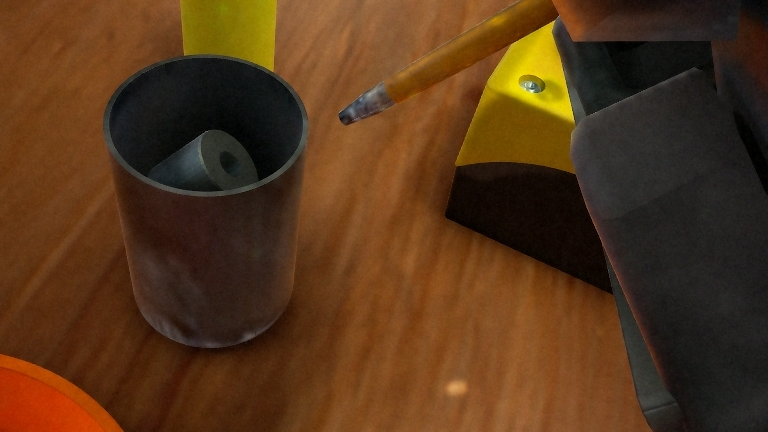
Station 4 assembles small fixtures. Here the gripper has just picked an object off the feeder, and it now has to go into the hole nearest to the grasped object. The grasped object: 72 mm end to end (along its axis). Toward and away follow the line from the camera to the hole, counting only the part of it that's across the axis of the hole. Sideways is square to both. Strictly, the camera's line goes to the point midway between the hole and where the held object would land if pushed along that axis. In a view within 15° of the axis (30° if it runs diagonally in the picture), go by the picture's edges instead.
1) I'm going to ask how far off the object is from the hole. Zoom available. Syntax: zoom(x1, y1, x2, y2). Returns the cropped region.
zoom(160, 10, 550, 400)
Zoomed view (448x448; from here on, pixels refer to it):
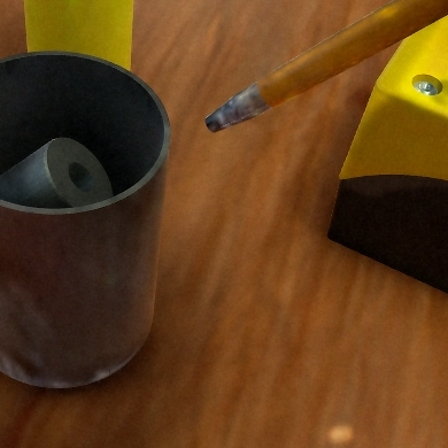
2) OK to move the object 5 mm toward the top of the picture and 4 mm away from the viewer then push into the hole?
Not yet. Swing the object's back end 2° toward the top of the picture and 3° away from the viewer, pivoting on its leading end. Then make that move, and guide it straight in.
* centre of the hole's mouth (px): [81, 177]
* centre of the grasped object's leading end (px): [210, 125]
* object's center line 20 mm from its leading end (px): [300, 74]
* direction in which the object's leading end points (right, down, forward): [-0.80, 0.38, 0.47]
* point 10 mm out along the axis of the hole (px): [117, 153]
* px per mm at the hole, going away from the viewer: 2.7
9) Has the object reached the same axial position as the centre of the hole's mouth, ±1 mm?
no
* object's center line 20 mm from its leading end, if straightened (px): [299, 69]
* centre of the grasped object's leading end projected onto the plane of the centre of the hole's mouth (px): [85, 203]
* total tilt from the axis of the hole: 4°
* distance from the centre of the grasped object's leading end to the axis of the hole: 6 mm
